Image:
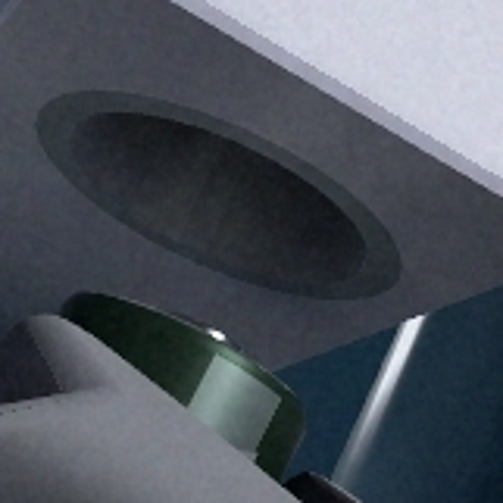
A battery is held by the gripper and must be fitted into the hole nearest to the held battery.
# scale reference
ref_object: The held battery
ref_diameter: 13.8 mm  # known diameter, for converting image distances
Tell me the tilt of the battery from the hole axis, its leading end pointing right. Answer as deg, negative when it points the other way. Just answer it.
+4
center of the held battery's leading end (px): [203, 331]
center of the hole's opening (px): [217, 202]
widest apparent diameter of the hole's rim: 323 px
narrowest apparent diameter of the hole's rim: 115 px
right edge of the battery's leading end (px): [313, 388]
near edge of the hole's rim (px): [241, 144]
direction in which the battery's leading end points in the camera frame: [0.43, -0.86, 0.26]
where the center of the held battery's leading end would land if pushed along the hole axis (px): [252, 220]
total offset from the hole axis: 2.1 mm
